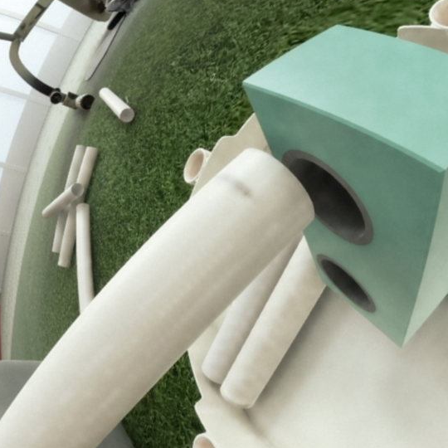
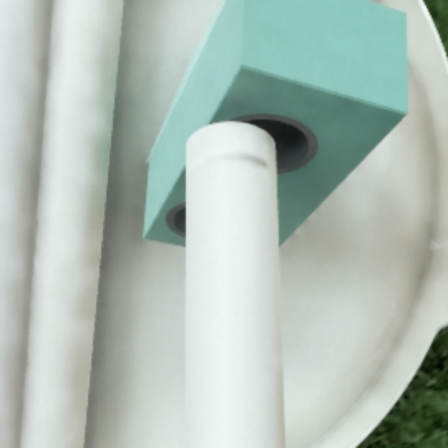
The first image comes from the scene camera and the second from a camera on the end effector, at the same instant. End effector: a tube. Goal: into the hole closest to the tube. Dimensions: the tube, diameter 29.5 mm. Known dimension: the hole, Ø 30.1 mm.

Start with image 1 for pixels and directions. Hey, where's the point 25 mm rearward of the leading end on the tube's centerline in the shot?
[218, 243]
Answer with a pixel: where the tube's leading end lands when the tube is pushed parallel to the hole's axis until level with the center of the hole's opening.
[292, 173]
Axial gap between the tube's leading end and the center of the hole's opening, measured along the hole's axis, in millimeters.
6 mm
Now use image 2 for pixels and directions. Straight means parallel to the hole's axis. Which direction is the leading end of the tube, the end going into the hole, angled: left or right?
left
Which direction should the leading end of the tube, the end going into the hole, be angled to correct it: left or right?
right
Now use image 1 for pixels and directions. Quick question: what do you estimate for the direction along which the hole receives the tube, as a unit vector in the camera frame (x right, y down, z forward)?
[0.71, -0.69, 0.10]
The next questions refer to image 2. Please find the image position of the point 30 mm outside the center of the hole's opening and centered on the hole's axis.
[261, 225]
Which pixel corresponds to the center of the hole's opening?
[264, 146]
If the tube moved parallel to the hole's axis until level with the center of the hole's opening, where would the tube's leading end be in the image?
[231, 131]
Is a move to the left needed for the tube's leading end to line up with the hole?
No
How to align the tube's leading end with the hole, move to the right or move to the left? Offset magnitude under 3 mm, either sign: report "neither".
Right
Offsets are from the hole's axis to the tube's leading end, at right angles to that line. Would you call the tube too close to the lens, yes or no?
Yes
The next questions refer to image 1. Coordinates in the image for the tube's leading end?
[278, 185]
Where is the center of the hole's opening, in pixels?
[325, 199]
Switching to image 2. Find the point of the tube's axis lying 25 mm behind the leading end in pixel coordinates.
[231, 216]
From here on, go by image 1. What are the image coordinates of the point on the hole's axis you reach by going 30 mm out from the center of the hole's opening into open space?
[250, 269]
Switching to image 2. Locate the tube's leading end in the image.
[230, 147]
